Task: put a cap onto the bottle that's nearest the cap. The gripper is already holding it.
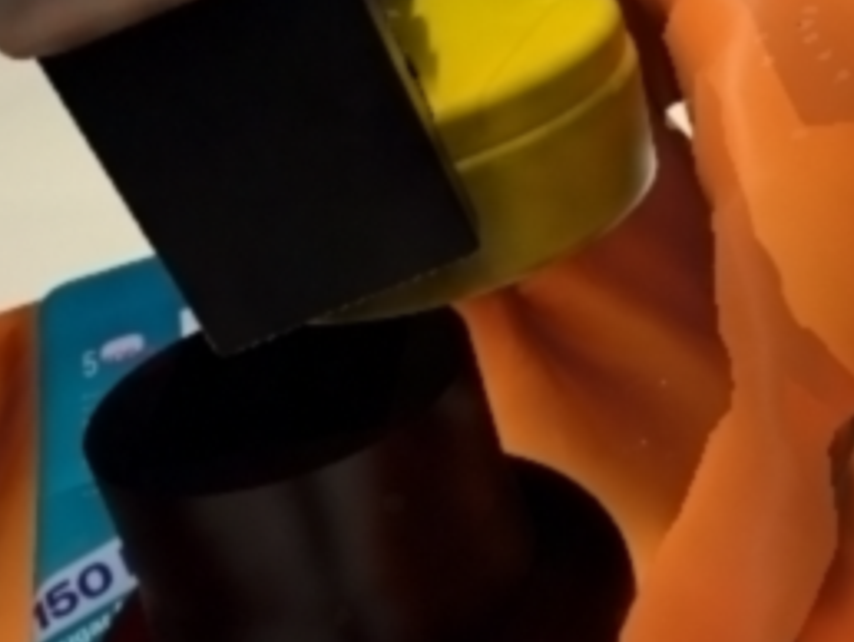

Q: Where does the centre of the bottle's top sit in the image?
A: (279, 381)

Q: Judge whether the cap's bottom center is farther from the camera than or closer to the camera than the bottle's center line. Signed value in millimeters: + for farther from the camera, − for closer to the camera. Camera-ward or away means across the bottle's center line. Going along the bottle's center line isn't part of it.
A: 7.8

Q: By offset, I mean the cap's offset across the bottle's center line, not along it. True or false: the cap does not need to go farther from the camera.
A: True

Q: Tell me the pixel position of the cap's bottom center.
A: (432, 206)

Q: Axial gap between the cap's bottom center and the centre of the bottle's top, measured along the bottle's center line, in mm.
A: 8.1 mm

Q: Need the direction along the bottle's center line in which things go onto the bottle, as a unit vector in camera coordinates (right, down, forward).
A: [0.18, 0.87, 0.47]

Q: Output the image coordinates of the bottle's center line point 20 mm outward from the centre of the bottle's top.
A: (203, 164)

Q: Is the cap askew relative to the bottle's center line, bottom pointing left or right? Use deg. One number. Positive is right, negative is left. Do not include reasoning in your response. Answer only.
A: 1

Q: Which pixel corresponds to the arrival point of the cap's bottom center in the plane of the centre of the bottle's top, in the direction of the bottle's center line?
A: (455, 287)

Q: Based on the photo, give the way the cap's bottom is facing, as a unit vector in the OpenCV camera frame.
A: [0.20, 0.86, 0.47]
